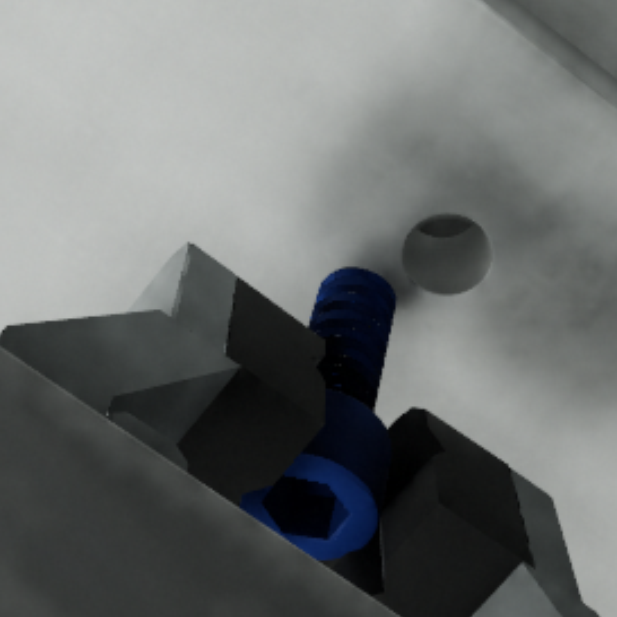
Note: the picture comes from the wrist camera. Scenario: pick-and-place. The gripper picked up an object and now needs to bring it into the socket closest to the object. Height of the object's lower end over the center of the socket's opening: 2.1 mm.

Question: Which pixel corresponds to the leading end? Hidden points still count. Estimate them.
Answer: (357, 295)
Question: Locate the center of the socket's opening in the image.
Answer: (447, 255)
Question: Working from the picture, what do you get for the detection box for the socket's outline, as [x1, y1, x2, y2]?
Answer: [404, 215, 491, 294]
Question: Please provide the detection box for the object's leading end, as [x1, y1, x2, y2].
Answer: [319, 263, 397, 326]
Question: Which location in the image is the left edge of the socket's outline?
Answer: (403, 255)
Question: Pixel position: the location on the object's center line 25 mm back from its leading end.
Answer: (311, 483)
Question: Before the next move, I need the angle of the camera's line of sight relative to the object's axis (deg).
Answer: 40°
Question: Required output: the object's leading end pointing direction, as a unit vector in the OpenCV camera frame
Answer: [0.17, -0.46, 0.87]
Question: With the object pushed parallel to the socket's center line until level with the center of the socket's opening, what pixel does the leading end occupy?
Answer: (358, 285)
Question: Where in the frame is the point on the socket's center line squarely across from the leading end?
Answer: (448, 264)
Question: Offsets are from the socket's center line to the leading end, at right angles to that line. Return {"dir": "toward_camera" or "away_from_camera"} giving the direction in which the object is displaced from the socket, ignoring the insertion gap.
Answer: {"dir": "away_from_camera"}
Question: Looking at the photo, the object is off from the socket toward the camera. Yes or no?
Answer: No
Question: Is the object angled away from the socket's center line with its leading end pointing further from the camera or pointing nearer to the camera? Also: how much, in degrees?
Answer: Nearer, 11°
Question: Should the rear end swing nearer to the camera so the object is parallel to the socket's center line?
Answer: Yes
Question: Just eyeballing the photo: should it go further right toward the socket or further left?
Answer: It should go further right.
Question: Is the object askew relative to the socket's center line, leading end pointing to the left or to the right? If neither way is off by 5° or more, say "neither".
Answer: Right
